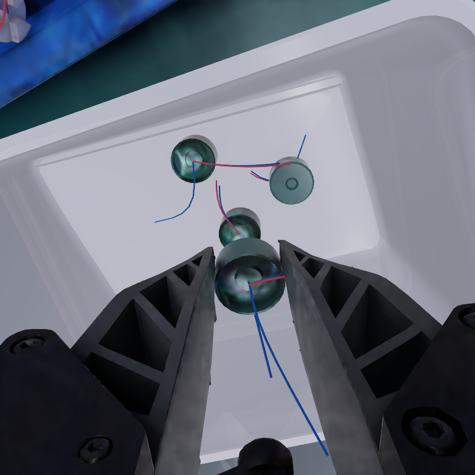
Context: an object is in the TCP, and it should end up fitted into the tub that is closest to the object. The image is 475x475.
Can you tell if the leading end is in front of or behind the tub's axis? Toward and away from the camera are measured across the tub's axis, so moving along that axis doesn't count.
In front

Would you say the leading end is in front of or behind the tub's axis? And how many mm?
In front, 12.5 mm

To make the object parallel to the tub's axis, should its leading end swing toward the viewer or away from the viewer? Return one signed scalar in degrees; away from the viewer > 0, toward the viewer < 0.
0.0

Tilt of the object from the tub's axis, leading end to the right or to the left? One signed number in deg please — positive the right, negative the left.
-3.9

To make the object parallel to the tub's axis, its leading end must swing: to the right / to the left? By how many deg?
Right, 3.9°

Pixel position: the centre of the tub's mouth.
x=199, y=293

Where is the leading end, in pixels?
x=248, y=266

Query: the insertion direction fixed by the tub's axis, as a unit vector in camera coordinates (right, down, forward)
[0.05, -0.40, 0.92]

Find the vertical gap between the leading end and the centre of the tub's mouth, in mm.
1.2 mm

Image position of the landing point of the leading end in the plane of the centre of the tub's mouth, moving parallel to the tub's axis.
x=248, y=264
